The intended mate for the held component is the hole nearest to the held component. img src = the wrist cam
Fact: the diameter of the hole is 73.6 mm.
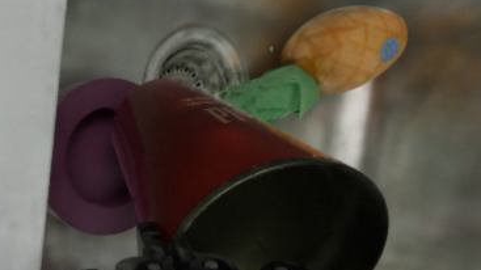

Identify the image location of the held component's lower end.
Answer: (160, 126)
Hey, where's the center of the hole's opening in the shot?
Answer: (112, 158)
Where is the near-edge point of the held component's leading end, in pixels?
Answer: (113, 116)
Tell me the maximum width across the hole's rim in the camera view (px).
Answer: 102 px
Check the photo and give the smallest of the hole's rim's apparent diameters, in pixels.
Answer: 89 px
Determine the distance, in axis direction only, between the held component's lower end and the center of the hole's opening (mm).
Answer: 21 mm
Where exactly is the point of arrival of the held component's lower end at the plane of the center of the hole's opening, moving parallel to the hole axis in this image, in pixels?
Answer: (142, 125)
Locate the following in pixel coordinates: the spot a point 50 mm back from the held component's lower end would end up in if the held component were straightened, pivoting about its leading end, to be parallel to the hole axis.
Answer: (211, 127)
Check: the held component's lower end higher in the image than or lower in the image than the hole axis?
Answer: higher
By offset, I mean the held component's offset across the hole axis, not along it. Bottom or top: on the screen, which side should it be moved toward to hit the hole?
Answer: bottom
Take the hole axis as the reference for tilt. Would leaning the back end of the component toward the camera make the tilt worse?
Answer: Yes
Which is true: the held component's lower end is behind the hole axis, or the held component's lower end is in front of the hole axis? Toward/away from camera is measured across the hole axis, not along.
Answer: behind
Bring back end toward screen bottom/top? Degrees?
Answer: Toward screen top, 22°
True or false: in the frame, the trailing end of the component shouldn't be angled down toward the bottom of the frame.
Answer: True
